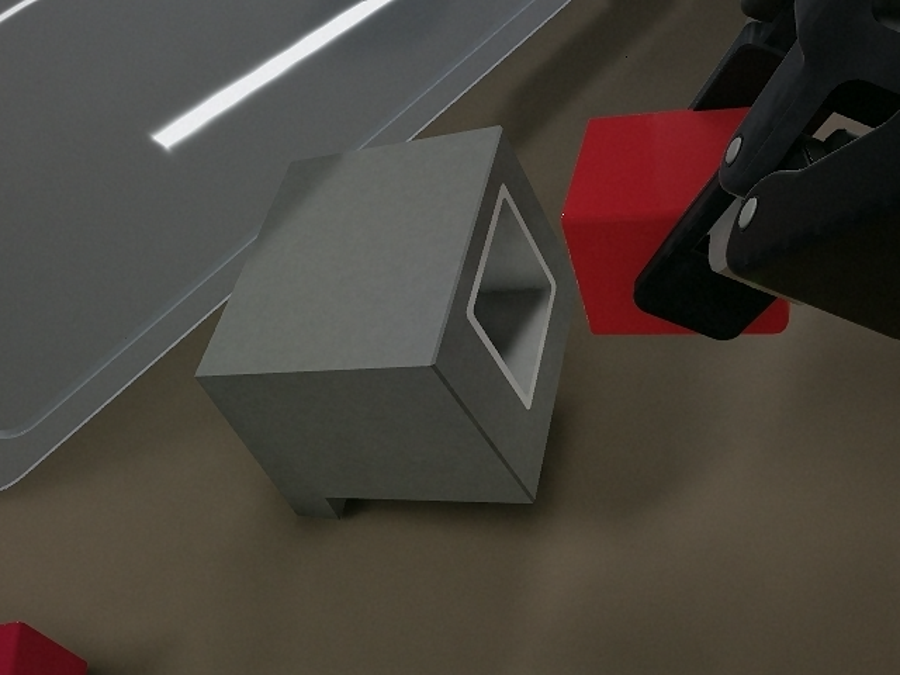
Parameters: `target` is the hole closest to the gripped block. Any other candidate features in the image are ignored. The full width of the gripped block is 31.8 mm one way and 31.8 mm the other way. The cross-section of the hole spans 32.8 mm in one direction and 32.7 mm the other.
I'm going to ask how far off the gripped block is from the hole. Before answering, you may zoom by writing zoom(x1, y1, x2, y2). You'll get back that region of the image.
zoom(270, 0, 790, 520)
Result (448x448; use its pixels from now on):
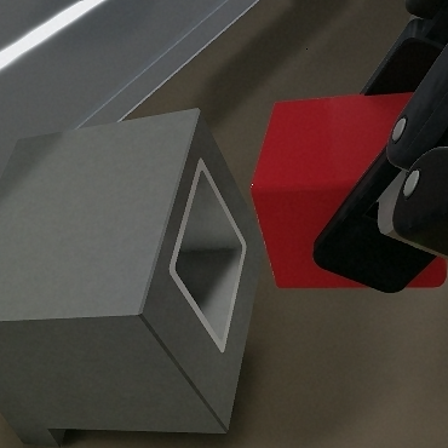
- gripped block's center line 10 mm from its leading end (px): x=318, y=193
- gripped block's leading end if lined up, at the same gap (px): x=292, y=250

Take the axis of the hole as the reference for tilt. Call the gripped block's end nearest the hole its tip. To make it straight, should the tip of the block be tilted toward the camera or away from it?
The tip should be tilted 4° away from the camera.

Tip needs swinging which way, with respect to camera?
Away from the camera.
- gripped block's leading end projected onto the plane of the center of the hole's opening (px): x=192, y=205
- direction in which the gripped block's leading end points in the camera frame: [-0.92, 0.00, 0.39]

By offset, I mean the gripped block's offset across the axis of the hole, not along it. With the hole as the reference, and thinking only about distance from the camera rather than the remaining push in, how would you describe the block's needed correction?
Further from the camera

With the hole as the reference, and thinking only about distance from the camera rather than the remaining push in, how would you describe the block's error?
Closer to the camera than the target
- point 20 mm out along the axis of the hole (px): x=285, y=250
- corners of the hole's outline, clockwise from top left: x=201, y=167, x=243, y=246, x=221, y=343, x=173, y=269
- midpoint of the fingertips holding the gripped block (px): x=359, y=211
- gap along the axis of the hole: 21.9 mm
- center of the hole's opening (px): x=211, y=256

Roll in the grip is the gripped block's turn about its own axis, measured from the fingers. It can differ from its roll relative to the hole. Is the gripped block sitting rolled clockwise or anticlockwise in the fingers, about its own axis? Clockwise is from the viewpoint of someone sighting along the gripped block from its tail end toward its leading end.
clockwise
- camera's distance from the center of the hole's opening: 21.2 cm

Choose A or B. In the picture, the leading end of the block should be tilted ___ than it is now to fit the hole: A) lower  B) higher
A

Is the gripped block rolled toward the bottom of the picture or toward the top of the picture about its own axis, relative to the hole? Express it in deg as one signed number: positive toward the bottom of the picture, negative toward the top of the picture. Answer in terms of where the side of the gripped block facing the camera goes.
-7
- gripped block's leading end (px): x=275, y=195
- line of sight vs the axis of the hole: 67 deg
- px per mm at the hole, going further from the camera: 1.5
